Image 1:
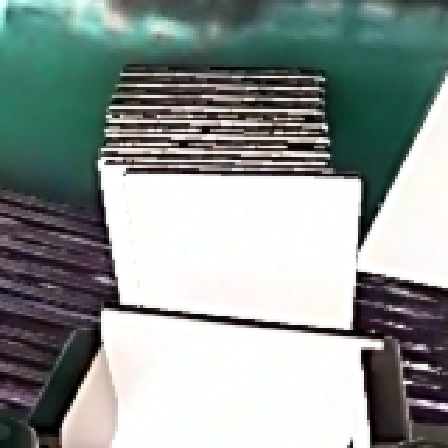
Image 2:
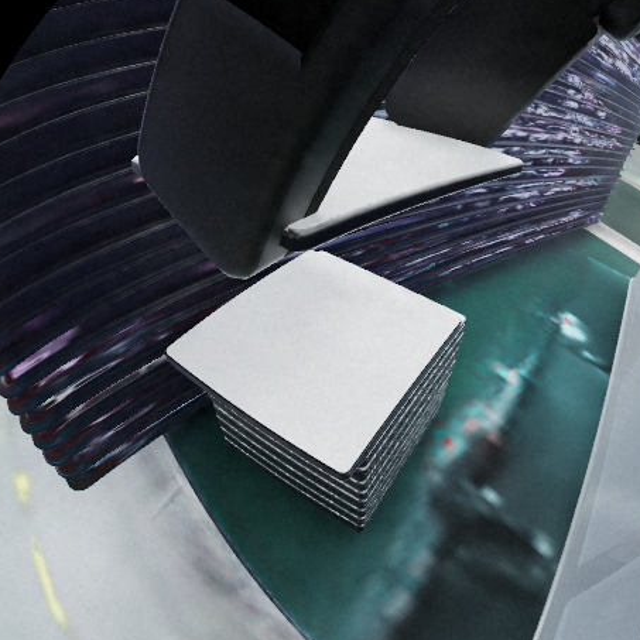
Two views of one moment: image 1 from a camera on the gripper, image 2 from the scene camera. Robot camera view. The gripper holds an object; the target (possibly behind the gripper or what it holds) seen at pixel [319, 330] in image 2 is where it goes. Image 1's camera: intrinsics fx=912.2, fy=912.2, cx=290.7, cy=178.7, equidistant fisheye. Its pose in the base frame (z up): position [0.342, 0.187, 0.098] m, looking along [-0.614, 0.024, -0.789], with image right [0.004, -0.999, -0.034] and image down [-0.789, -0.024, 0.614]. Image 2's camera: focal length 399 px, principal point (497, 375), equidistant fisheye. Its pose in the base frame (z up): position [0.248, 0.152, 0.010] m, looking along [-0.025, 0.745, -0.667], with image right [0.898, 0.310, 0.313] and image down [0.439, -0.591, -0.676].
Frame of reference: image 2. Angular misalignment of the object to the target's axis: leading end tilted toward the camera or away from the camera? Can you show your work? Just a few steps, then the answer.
Leading end at (327, 155)
10 mm back along its center line: (334, 92)
If it were straight, that would be at (338, 92)
The difference has a component of 0.3 px away from the camera
At about 0.94 px/mm, that's 0.3 / 0.94 = 0.3 mm
Its tail end leans asin(0.3 / 10) = 2° that way, so its leading end points toward the camera
So: toward
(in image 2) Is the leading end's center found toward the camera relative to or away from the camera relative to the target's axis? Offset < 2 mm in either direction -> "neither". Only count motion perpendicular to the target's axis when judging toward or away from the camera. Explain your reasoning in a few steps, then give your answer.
Image 2: leading end at (327, 155), target at (319, 330)
Image 1: leading end at (232, 393), target at (244, 260)
Let g be the gap along the axis, d the offset away from image 2's camera, and s the offset to the right in image 2
s ≈ -1.0 mm
In image 2 it looks 26.8 mm out along the axis: 0.75 g + 0.66 d + 0.01 s = 26.8
In image 1 it looks 0.4 mm across the axis (right is positive): -0.72 d - 0.69 s = 0.4
Solving: g = 35.4 mm, d = 0.4 mm
So: neither
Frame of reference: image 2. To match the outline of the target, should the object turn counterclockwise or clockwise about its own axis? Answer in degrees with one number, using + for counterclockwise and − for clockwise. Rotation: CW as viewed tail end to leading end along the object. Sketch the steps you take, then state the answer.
Across its leading end, its midline runs from (184, 199) to (419, 139)
Matched to the target, that would run from (196, 204) to (406, 136)
So it's rolled about 8° clockwise
So: 8
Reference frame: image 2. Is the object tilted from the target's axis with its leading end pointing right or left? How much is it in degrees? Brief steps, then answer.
Leading end at (327, 155)
10 mm back along its center line: (334, 92)
If it were straight, that would be at (338, 92)
The difference has a component of 3.9 px left
At about 6.82 px/mm, that's 3.9 / 6.82 = 0.6 mm
Its tail end leans asin(0.6 / 10) = 3° that way, so its leading end points right
So: 3° right
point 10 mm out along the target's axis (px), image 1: (240, 293)
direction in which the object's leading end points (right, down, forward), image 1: [0.03, -0.66, 0.75]
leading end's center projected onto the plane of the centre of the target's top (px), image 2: (314, 329)
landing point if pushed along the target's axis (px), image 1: (245, 263)
